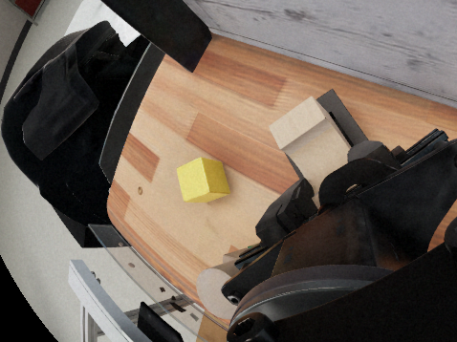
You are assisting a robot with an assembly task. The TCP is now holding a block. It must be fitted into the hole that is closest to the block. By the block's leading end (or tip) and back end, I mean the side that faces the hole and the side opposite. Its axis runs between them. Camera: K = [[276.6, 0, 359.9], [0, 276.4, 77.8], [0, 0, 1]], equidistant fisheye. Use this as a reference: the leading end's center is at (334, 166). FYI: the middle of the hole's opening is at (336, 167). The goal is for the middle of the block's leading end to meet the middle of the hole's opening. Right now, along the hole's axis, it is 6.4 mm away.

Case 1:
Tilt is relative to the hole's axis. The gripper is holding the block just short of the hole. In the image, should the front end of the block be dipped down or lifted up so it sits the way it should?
up
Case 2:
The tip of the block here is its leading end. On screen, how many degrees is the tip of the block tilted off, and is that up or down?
3°, down
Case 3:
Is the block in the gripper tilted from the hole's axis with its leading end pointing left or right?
Right
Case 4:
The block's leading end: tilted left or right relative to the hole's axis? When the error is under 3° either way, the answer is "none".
Right
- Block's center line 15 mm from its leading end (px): (326, 162)
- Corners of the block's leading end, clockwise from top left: (290, 138), (328, 112), (384, 195), (341, 223)
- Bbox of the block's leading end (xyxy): [290, 112, 384, 223]
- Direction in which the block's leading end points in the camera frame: [0.20, 0.42, 0.88]
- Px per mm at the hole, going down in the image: 1.6
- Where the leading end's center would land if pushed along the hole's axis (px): (336, 167)
